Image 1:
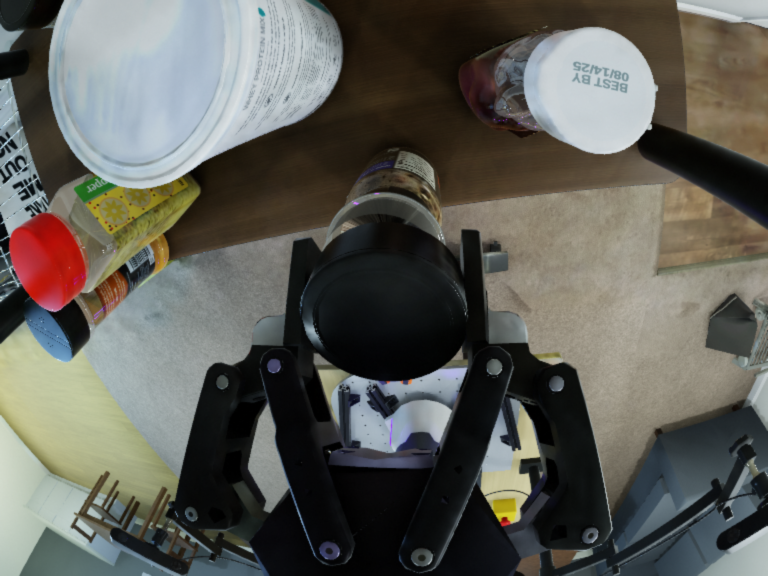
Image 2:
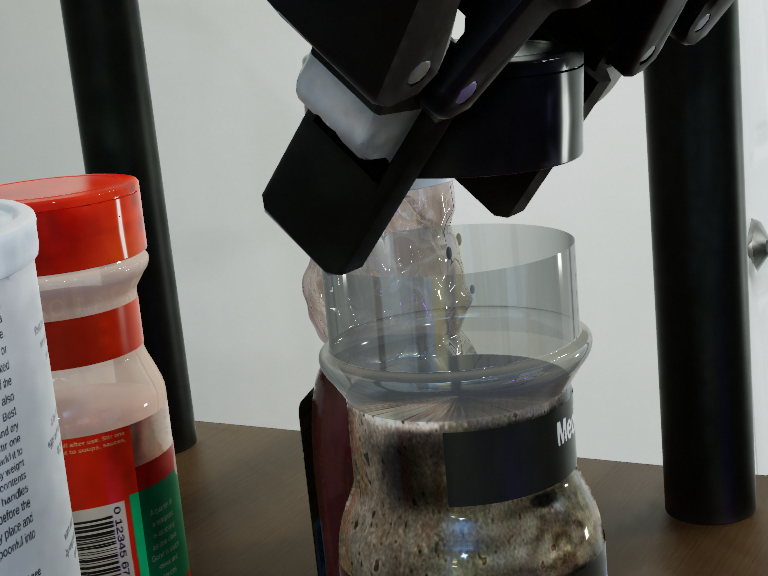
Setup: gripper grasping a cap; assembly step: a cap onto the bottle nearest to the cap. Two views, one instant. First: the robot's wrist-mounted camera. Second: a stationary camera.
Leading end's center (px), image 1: (387, 290)
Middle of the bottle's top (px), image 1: (384, 252)
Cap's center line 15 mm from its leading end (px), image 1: (383, 318)
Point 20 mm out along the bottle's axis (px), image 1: (379, 275)
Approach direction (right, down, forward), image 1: [0.10, -0.52, 0.85]
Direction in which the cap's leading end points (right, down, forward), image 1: [0.10, -0.58, 0.81]
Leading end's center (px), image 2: (444, 153)
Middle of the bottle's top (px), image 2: (453, 336)
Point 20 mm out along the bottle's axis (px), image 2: (445, 233)
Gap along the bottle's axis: 34.3 mm
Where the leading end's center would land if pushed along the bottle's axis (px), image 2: (458, 329)
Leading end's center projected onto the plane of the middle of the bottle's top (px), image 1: (395, 247)
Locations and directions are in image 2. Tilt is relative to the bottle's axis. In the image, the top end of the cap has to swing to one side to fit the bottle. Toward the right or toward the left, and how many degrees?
Toward the left, 3°
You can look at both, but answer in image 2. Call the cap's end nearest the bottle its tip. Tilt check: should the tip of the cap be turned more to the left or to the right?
right
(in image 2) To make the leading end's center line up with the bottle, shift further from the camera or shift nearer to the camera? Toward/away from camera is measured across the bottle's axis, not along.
Nearer
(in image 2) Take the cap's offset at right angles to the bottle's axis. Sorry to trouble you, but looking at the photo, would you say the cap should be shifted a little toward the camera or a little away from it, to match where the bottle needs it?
toward
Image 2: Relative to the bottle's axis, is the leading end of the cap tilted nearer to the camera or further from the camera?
Further
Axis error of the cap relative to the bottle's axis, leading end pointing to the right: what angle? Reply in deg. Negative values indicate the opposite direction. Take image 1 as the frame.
-1
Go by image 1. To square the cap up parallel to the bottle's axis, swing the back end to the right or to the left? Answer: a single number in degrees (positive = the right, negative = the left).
-1
